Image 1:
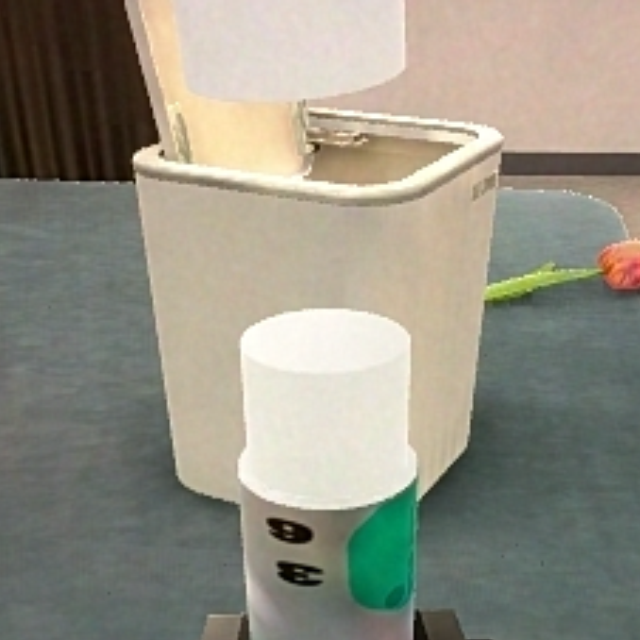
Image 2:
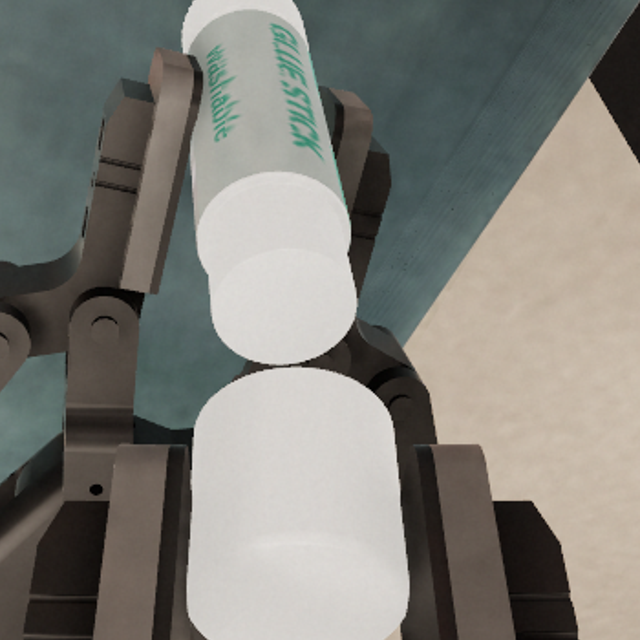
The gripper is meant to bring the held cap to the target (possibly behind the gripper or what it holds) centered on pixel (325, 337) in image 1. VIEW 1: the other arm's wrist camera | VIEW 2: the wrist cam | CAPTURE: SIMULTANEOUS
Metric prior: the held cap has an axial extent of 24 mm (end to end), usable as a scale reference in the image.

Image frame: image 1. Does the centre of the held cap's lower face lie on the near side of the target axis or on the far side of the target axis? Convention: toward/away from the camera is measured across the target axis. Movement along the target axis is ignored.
far side
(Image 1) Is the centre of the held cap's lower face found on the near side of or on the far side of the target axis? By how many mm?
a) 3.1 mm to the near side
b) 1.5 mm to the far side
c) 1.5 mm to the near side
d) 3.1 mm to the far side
d
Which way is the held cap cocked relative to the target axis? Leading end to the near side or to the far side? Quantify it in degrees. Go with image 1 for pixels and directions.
far side, 3 degrees
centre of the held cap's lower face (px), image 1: [295, 73]
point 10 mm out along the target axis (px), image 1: [323, 253]
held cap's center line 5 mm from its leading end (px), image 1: [290, 21]
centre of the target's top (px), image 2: [284, 310]
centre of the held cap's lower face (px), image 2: [293, 438]
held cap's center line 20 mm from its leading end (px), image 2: [297, 577]
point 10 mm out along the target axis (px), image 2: [292, 358]
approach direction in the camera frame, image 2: [-0.10, -0.72, 0.69]
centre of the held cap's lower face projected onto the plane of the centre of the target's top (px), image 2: [272, 289]
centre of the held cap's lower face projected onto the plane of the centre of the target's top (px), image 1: [302, 327]
